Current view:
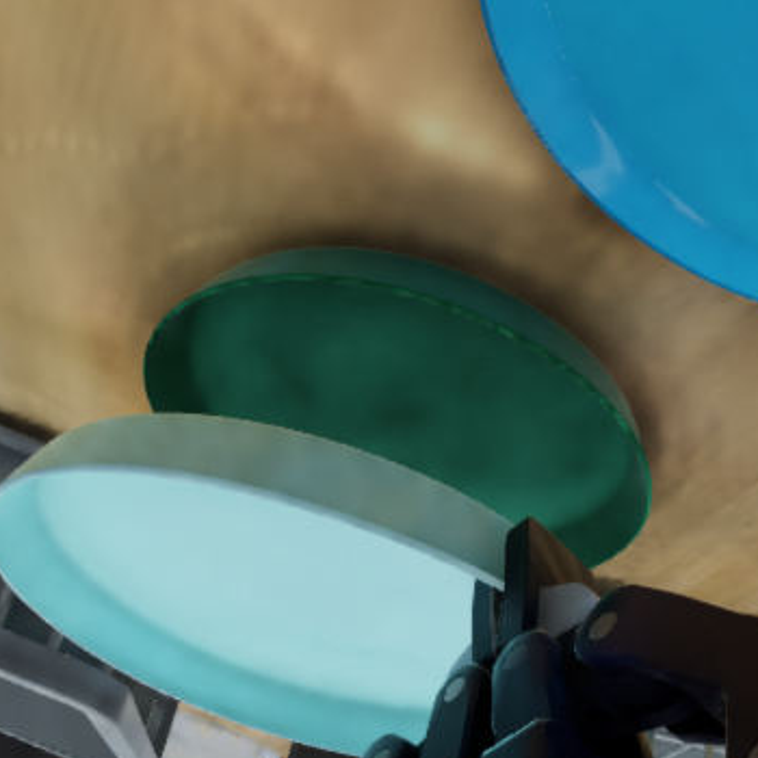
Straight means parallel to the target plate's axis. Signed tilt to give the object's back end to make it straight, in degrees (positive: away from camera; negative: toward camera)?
+3°

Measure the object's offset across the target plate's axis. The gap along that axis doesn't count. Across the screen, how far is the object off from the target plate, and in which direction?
10.5 mm to the left

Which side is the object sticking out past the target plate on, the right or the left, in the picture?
left

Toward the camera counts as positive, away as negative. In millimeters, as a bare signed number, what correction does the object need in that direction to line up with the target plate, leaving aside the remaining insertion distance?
-27.7
